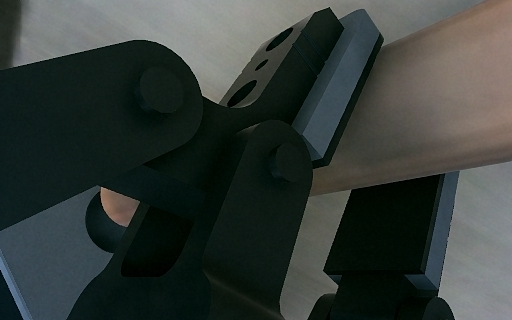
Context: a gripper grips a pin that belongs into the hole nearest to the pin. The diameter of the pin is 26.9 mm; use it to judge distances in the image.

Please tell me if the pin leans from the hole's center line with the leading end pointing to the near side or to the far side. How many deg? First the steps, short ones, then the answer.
If it were straight, the pin would be seen about 20° from end-on
It's seen about 25° from end-on
Its tail end leans 25 - 20 = 5° to the far side, so its leading end points to the near side
Final answer: 5° to the near side
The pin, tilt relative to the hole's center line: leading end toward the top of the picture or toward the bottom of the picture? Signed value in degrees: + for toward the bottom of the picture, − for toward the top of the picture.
0
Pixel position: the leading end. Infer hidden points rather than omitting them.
x=130, y=195
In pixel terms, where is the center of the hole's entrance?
x=121, y=218
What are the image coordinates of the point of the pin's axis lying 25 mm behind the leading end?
x=159, y=186
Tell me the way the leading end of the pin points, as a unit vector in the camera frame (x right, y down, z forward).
[-0.64, 0.19, 0.74]
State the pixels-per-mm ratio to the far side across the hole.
2.3
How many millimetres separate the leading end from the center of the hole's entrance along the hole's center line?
14.1 mm
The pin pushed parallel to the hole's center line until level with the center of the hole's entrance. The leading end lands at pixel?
x=119, y=198
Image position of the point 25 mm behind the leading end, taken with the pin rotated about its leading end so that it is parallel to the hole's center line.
x=153, y=188
